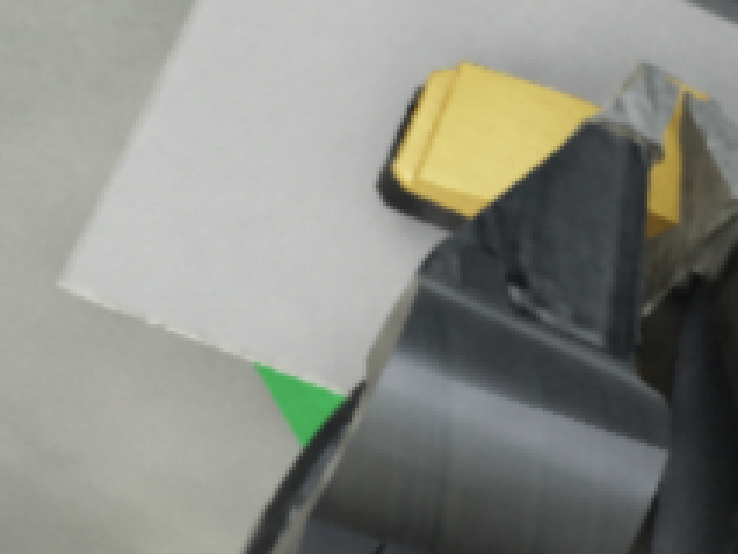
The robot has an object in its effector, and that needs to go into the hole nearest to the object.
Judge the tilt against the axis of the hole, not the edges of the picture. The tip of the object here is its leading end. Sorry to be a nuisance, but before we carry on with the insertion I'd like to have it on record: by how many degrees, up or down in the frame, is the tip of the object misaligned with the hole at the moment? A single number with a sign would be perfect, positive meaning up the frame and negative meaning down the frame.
-10.5°
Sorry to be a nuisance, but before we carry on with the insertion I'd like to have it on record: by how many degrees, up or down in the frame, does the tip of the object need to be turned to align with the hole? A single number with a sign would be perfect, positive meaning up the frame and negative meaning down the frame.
+10.5°
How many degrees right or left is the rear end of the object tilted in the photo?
6.4° right.
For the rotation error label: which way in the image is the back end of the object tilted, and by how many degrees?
Right, 6.4°
